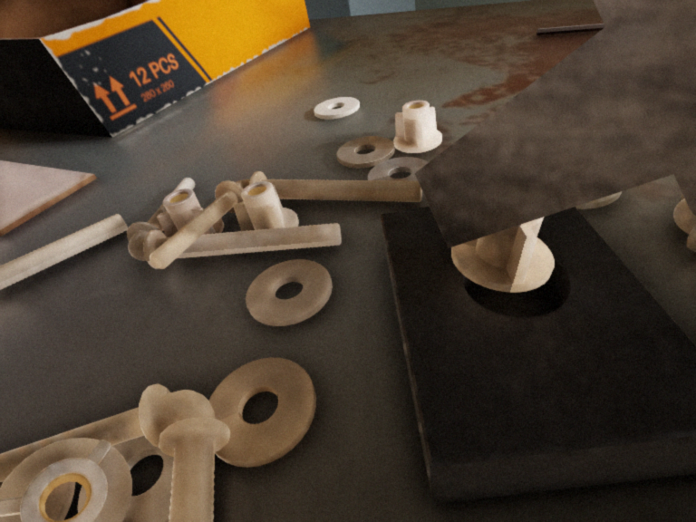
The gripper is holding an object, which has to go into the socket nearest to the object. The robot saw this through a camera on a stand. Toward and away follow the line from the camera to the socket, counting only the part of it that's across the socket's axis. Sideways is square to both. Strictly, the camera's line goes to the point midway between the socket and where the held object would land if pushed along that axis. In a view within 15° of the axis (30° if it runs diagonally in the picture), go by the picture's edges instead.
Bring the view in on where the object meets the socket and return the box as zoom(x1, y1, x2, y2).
zoom(370, 160, 600, 390)
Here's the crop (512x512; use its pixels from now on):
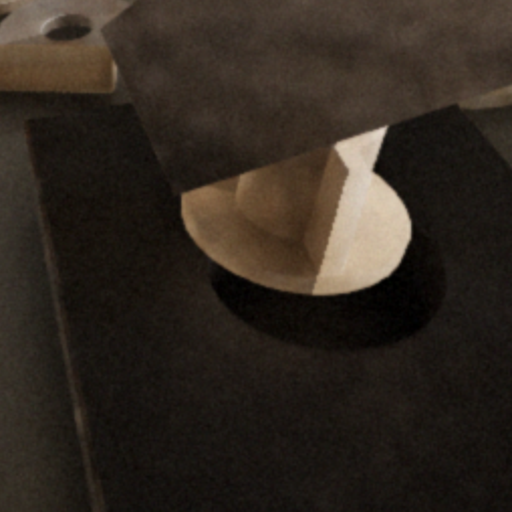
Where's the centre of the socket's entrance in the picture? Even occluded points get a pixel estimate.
(322, 265)
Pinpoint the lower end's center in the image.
(289, 220)
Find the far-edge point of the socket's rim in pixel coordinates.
(329, 194)
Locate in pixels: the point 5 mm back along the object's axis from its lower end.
(300, 185)
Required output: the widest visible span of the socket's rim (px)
241 px
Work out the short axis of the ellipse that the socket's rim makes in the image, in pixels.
154 px
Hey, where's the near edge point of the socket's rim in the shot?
(314, 349)
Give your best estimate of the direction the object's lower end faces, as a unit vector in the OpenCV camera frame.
[0.02, 0.75, 0.66]
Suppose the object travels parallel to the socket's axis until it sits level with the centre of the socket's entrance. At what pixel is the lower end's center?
(287, 247)
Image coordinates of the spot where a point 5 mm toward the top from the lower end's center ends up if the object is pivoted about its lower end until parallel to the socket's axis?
(293, 185)
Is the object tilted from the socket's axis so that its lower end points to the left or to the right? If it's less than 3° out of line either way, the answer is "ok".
Left
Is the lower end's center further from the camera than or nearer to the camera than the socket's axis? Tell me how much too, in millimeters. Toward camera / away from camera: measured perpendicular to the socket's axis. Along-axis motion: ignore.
Further, 2.3 mm
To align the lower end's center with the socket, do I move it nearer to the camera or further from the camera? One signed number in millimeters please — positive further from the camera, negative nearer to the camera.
-2.3
